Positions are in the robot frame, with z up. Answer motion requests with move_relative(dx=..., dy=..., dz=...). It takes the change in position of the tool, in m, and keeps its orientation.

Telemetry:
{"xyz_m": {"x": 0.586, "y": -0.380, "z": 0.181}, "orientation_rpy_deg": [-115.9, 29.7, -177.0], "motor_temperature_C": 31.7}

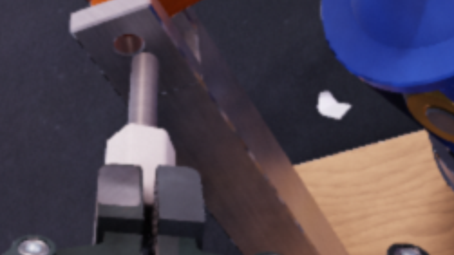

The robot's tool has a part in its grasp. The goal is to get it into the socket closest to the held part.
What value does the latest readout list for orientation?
[-115.9, 29.7, -177.0]
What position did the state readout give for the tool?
{"x": 0.586, "y": -0.380, "z": 0.181}
